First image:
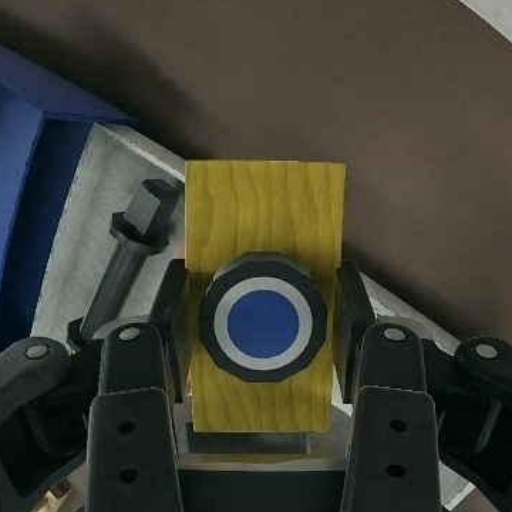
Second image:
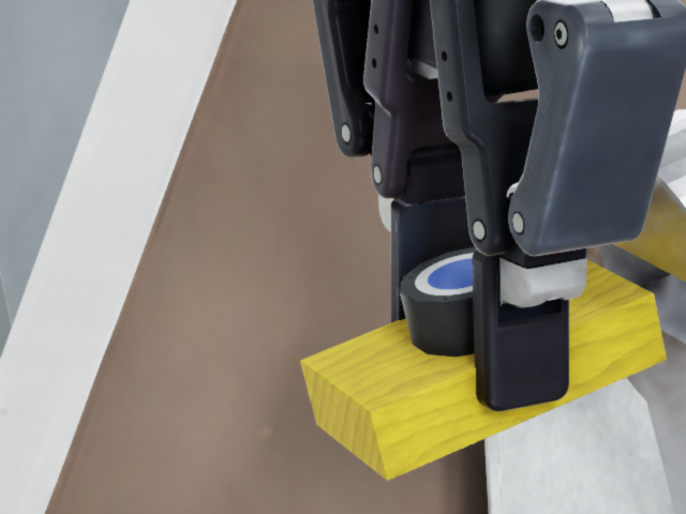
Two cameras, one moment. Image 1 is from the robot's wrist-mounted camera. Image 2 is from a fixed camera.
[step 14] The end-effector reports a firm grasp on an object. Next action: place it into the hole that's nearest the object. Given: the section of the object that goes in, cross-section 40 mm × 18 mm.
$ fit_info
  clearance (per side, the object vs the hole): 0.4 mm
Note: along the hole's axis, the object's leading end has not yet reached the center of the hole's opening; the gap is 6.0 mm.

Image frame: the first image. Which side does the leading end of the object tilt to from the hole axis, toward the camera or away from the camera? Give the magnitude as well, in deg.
Away, 1.4 degrees
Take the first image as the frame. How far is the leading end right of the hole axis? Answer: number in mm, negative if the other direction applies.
5.7
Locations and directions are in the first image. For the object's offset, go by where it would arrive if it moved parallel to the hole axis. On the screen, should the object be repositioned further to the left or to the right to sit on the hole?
It should be repositioned further to the left.
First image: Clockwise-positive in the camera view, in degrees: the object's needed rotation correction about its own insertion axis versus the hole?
2.6°
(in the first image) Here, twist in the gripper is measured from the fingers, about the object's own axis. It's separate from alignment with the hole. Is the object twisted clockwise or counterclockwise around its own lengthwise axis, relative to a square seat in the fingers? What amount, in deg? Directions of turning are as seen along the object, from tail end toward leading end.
Counterclockwise, 1.2 degrees
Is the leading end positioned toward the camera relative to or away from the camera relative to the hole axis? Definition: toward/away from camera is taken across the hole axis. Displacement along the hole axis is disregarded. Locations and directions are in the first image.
Away
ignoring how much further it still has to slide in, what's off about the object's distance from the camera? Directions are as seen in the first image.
it's too far
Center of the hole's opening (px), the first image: [243, 437]
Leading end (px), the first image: [261, 417]
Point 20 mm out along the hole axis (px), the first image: [241, 379]
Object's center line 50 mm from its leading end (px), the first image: [262, 256]
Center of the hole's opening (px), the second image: [649, 293]
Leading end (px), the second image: [617, 303]
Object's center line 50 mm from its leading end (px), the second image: [438, 378]
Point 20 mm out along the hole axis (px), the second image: [580, 325]
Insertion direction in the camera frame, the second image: [0.87, -0.38, 0.32]
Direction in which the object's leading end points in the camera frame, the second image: [0.88, -0.35, 0.31]
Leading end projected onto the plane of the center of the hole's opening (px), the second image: [637, 293]
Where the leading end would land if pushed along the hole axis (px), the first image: [261, 434]
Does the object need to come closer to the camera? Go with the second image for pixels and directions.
Yes.
